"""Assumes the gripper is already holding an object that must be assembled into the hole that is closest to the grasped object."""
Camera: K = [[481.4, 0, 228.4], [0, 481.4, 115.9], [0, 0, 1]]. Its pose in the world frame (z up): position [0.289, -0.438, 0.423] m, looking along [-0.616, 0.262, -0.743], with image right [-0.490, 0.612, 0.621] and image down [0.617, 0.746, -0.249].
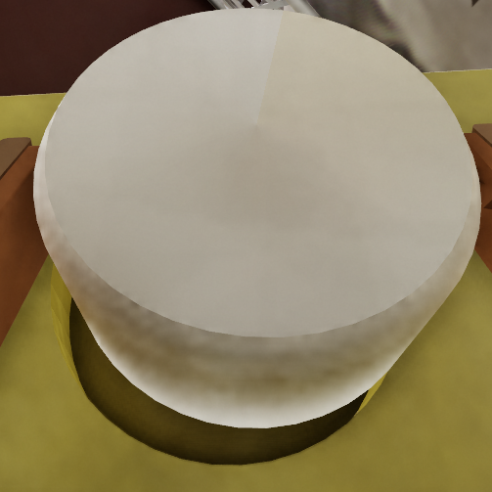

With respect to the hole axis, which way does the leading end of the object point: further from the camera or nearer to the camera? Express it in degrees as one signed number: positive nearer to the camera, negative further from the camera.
-1
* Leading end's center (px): x=248, y=229
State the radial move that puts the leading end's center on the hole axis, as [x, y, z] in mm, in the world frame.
[1.1, -1.8, -1.7]
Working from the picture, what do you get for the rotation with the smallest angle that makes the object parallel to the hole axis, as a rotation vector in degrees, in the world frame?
[-1, -1, -1]
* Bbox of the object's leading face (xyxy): [74, 107, 424, 428]
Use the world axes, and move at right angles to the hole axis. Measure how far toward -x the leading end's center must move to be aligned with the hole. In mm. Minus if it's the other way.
-1.1
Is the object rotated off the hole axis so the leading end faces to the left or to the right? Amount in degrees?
1 degree right
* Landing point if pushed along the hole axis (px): x=245, y=256
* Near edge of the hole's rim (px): x=207, y=464
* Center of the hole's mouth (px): x=229, y=255
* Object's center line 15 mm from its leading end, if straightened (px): x=255, y=167
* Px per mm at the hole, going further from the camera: 5.6
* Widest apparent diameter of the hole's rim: 356 px
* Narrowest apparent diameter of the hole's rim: 335 px
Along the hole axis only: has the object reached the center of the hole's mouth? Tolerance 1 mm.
No
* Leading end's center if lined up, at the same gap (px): x=231, y=227
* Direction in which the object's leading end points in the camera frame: [-0.01, 0.69, 0.72]
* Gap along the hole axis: 8.7 mm
